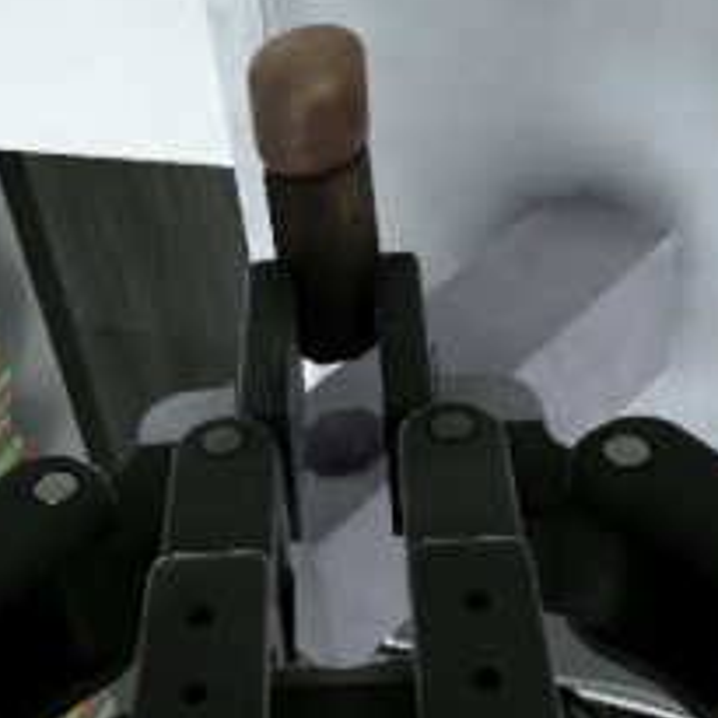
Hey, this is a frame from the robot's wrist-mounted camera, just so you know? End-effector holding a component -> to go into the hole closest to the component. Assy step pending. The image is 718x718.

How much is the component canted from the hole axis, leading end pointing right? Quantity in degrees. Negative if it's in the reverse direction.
-1

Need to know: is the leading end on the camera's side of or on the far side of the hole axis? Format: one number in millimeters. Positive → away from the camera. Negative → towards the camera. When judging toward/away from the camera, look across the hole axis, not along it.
-1.8

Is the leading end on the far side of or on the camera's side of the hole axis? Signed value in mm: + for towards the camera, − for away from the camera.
1.8
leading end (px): [339, 339]
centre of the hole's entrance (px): [342, 442]
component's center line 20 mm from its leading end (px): [323, 227]
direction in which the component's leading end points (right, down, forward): [0.15, 0.76, 0.63]
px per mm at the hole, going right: 6.3
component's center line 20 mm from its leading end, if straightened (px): [321, 227]
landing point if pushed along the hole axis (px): [357, 447]
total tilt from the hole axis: 1 degree
